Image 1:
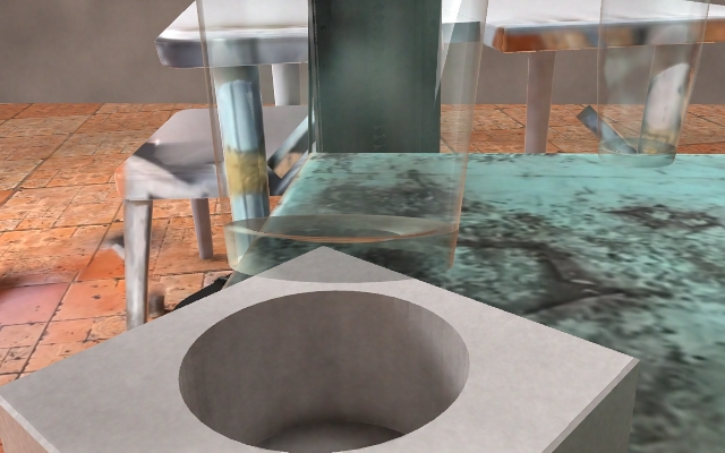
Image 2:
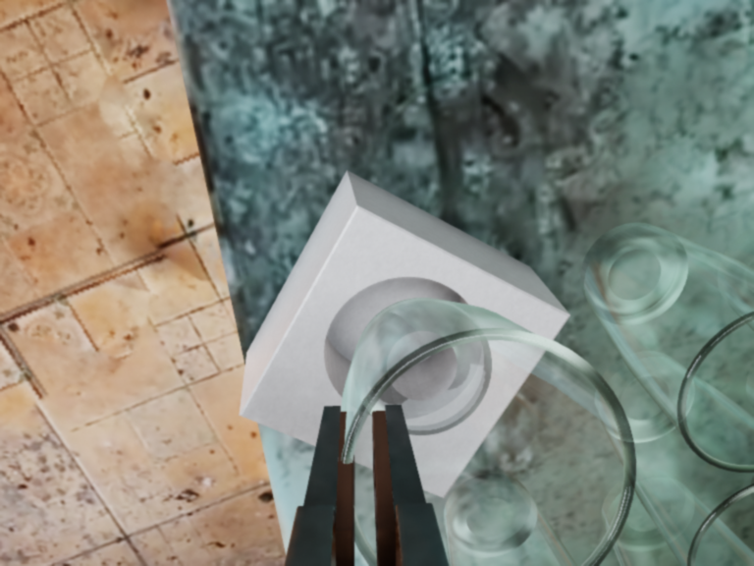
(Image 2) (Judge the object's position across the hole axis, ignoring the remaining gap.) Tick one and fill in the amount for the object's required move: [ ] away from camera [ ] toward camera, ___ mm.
Away from camera, 4.5 mm
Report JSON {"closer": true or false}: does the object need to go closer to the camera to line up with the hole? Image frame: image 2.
{"closer": false}
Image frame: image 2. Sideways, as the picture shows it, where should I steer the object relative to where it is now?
Further left
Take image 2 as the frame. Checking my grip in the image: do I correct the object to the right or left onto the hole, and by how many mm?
Left, 4.2 mm
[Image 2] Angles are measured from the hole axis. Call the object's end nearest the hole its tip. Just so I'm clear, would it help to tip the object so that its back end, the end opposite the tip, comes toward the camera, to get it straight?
No
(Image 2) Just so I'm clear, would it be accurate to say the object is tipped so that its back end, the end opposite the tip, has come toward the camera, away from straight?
Yes
